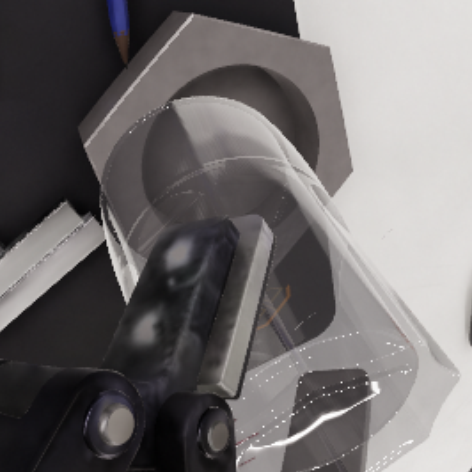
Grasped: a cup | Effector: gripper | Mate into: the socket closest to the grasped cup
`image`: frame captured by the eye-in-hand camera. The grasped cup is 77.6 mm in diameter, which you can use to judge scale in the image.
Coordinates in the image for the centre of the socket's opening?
[237, 161]
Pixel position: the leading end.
[199, 191]
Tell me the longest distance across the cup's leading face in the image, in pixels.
195 px
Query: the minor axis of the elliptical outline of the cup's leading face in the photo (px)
170 px
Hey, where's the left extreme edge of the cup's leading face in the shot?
[100, 202]
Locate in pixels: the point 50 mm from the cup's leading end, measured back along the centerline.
[235, 263]
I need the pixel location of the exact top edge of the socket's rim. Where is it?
[235, 64]
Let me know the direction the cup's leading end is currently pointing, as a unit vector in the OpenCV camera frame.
[-0.33, -0.35, 0.88]
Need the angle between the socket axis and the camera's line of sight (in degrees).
31°
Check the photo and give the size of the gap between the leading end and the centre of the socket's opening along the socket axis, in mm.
9.6 mm
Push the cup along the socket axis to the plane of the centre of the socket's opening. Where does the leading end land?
[191, 182]
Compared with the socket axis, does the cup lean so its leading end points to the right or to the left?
right
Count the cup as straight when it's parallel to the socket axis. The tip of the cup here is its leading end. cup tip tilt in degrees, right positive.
7
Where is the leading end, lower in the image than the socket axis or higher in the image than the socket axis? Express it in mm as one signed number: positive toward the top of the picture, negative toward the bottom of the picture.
-5.9
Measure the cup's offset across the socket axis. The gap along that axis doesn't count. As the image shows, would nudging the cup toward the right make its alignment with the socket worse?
No
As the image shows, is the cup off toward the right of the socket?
No
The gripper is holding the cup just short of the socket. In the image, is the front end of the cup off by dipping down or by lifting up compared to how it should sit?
up
